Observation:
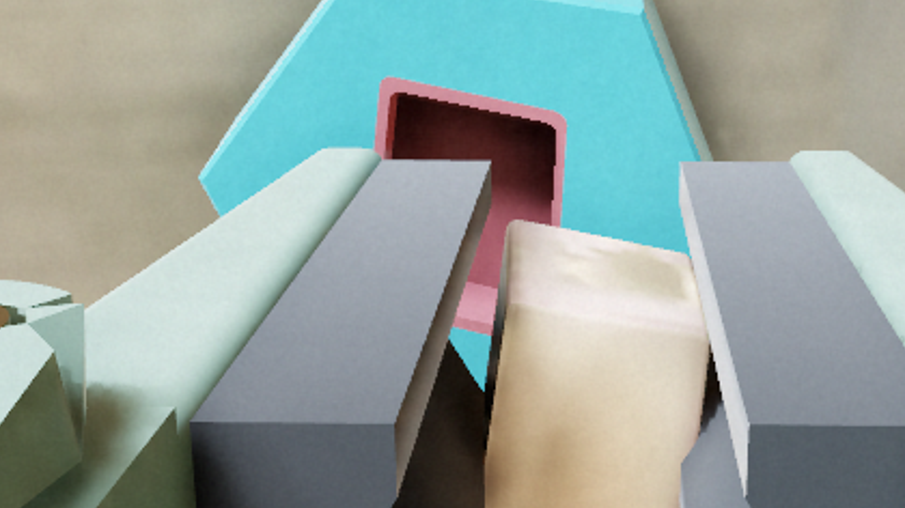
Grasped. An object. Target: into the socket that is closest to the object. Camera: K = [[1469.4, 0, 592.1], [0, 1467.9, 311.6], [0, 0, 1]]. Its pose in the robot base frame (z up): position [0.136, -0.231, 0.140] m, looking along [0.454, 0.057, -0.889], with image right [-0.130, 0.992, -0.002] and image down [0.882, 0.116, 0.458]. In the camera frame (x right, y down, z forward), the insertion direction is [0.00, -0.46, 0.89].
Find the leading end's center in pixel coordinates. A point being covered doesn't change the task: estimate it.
(591, 358)
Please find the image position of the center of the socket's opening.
(470, 218)
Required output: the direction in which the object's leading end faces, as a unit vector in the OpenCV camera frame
[0.01, -0.45, 0.89]
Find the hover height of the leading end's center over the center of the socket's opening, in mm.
29 mm
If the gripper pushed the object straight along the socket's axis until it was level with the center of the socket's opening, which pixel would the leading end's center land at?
(592, 201)
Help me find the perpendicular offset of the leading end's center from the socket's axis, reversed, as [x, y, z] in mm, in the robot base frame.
[3.1, -10.8, 0.0]
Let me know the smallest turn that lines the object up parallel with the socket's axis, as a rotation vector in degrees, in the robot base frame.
[0, 1, 0]
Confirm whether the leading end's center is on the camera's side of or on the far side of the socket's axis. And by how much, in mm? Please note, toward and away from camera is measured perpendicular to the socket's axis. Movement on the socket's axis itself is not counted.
camera's side, 3 mm
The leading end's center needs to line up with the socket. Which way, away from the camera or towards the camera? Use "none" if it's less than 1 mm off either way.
away
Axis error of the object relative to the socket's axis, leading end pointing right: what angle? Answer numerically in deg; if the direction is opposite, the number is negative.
0.3
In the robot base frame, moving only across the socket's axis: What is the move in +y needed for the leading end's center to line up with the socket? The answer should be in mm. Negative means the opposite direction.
-11
